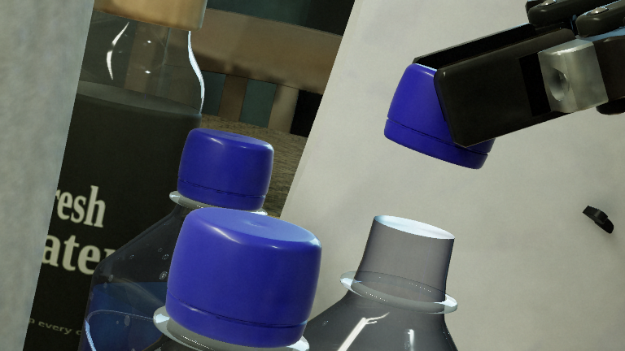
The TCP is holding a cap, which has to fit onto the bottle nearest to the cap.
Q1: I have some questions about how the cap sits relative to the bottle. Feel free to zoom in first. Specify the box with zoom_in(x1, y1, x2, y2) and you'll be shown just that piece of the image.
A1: zoom_in(310, 80, 490, 260)
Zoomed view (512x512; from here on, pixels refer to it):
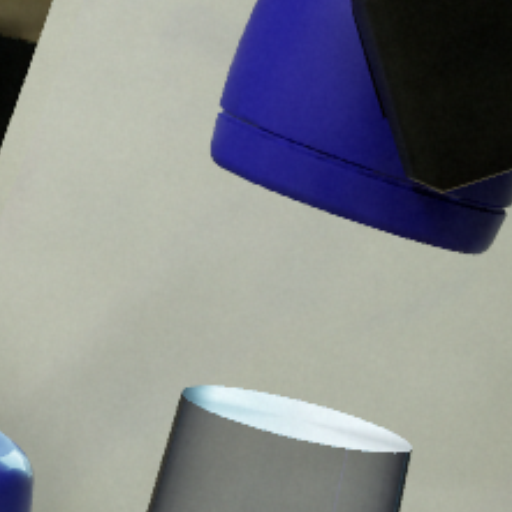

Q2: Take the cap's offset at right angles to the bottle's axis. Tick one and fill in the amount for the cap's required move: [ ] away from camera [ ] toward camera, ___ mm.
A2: Toward camera, 8.2 mm

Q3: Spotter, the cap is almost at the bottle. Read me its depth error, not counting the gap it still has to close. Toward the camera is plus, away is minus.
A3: -8.2 mm

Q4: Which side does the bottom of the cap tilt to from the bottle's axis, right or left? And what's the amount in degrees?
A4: 6° left

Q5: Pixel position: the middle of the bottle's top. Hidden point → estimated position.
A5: (297, 417)

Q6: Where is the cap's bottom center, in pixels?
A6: (346, 205)

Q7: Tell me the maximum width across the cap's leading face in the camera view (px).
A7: 299

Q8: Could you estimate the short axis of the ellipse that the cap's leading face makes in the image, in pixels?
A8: 25

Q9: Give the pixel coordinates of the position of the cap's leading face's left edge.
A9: (205, 156)

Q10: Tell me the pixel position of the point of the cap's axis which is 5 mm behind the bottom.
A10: (363, 158)

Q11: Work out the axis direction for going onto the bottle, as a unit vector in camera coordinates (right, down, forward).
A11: [-0.22, 0.97, 0.13]

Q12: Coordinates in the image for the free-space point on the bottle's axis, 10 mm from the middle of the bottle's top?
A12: (321, 318)

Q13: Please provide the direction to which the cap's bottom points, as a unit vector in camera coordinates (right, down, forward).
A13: [-0.32, 0.94, 0.14]

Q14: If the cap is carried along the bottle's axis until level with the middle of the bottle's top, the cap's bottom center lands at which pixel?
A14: (297, 405)
